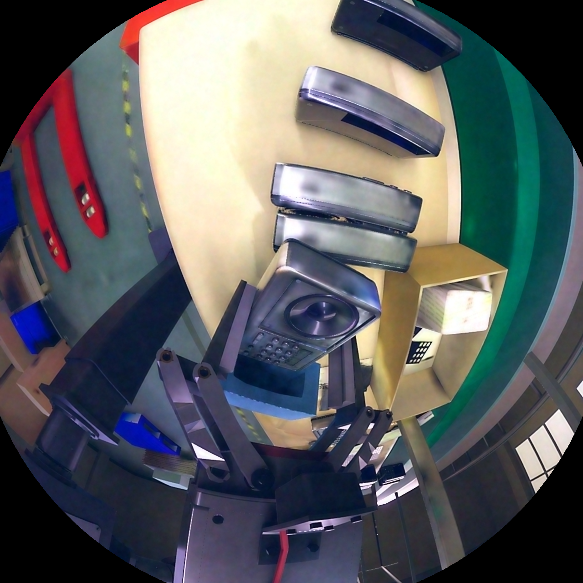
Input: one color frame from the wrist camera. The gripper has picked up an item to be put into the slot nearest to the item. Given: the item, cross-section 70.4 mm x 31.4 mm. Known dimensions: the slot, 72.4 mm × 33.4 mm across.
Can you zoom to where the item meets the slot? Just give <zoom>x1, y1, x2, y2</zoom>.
<zoom>140, 240, 350, 450</zoom>
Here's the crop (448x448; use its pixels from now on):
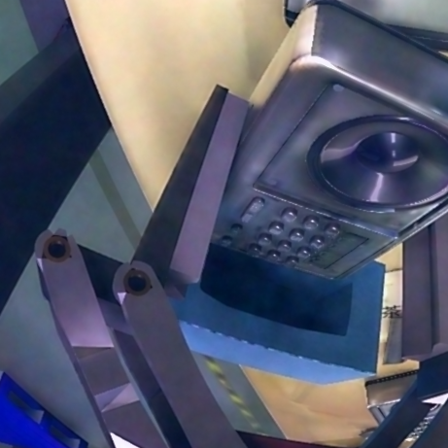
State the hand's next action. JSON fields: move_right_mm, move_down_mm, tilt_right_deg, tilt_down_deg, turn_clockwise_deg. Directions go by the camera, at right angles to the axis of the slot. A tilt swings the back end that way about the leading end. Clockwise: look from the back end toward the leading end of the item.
{"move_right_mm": 12.1, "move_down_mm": 18.5, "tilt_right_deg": 1, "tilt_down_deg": 1, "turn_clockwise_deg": 2}
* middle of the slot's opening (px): (281, 287)
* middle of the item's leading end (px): (270, 234)
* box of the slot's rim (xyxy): [195, 227, 354, 341]
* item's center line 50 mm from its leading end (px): (322, 181)
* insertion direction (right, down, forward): [-0.48, 0.56, 0.68]
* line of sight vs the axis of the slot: 29 degrees
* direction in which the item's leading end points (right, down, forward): [-0.45, 0.58, 0.68]
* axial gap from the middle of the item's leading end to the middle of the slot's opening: 0.013 m
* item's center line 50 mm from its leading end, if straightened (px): (325, 183)
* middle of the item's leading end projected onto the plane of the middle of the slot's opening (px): (259, 244)
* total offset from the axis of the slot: 0.022 m
